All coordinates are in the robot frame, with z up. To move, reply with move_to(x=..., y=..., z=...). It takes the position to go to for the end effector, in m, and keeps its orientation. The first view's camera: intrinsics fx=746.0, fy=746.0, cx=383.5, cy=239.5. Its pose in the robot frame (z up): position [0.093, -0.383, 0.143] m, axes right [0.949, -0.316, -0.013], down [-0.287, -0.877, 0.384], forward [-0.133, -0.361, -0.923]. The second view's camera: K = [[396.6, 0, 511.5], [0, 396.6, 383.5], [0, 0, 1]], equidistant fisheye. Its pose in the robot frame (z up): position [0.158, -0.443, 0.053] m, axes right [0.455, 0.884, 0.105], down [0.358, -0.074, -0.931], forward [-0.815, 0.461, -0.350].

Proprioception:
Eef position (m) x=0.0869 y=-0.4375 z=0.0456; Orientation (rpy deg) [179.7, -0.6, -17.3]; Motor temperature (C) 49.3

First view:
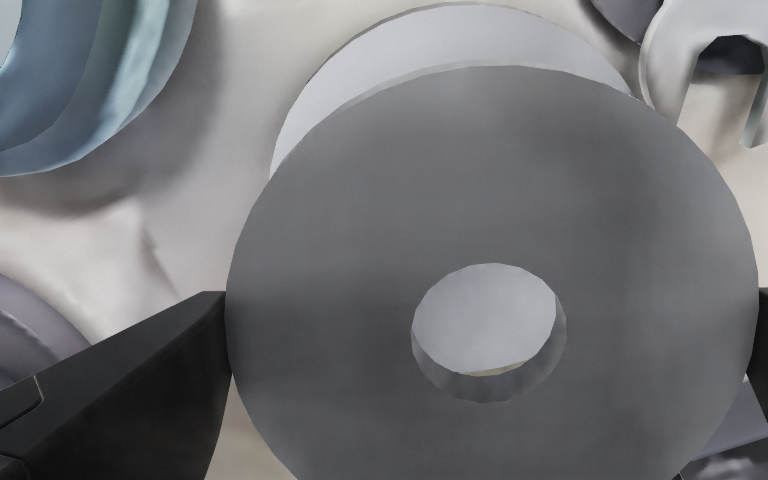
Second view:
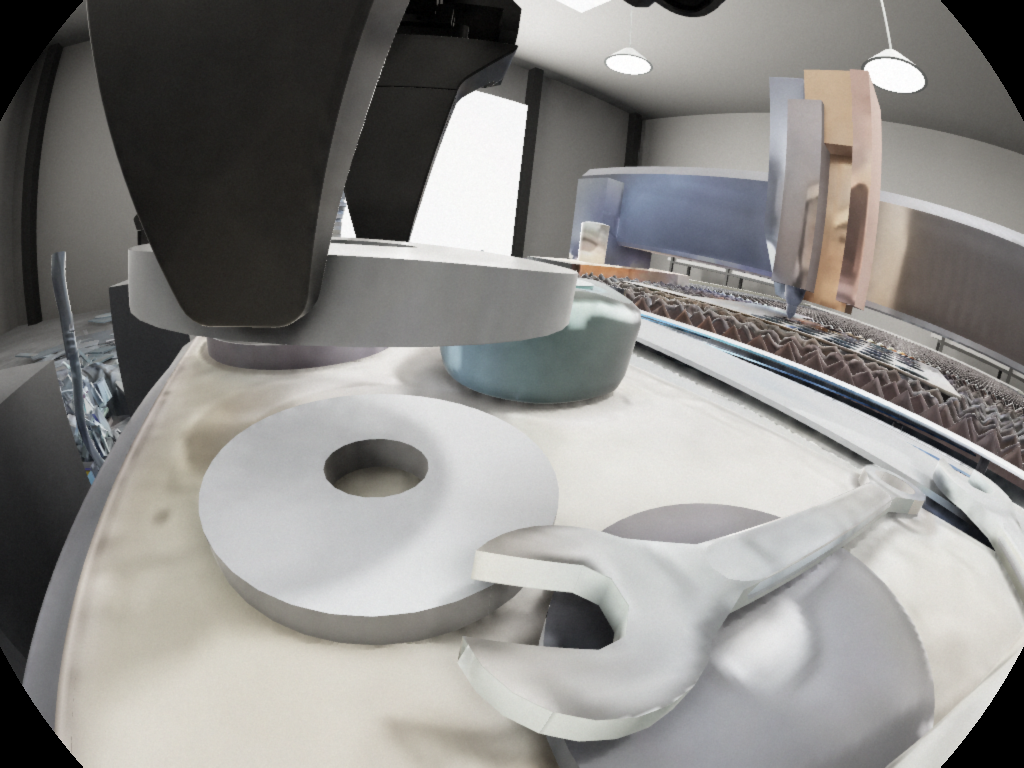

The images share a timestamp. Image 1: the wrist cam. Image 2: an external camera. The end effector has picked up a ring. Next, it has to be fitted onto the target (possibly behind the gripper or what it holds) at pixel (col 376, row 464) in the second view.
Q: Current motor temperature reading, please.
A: 49.3 C
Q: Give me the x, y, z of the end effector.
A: x=0.0869 y=-0.4375 z=0.0456
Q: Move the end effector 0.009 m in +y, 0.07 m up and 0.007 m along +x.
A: move_to(x=0.0939, y=-0.4285, z=0.1156)
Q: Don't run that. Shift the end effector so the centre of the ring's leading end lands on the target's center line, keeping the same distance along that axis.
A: move_to(x=0.0877, y=-0.4338, z=0.0456)
